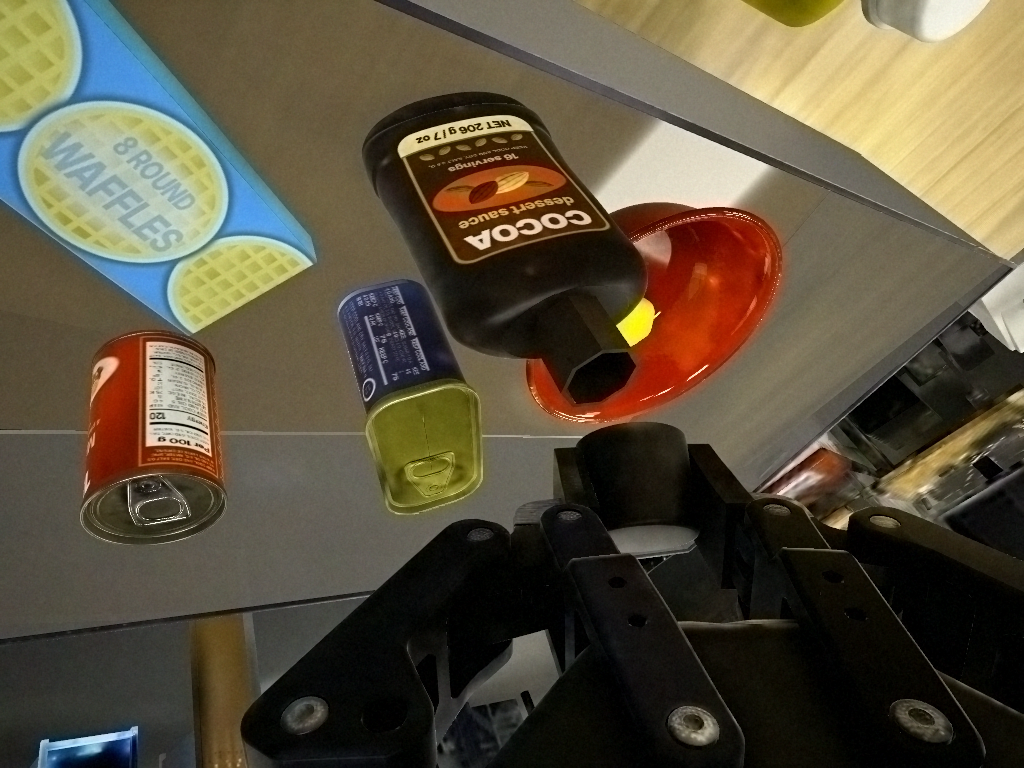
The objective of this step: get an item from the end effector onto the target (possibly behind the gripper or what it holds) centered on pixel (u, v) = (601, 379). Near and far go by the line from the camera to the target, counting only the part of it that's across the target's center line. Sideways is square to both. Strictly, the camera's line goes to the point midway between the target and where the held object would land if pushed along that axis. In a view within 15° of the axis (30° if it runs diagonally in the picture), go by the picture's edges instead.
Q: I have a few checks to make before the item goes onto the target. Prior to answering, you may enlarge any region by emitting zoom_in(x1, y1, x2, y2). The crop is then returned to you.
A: zoom_in(550, 330, 870, 650)
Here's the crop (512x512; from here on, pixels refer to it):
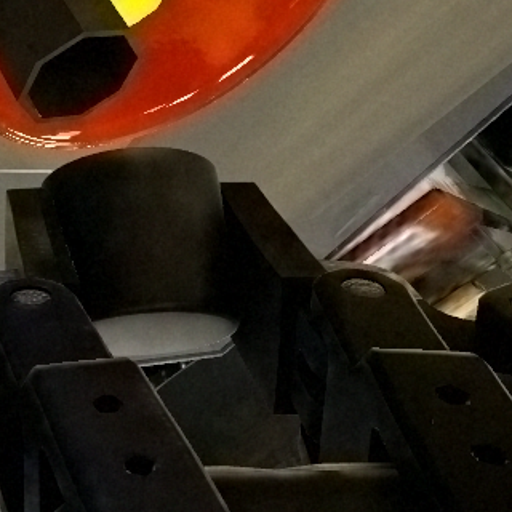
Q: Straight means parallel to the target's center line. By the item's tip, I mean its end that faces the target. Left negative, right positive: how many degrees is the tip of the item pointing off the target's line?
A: 22°
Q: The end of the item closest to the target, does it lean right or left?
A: It leans right.
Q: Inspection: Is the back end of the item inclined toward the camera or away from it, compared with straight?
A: The back end is inclined 2° away from the camera.
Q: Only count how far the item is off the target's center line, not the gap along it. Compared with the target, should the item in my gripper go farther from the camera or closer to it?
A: It should go closer to the camera.
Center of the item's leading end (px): (127, 182)
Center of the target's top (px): (82, 78)
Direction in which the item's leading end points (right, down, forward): [-0.02, -0.88, 0.48]
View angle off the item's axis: 68°
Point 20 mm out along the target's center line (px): (135, 164)
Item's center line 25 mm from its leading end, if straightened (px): (202, 306)
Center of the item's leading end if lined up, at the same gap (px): (134, 163)
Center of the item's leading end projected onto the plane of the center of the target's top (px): (76, 98)
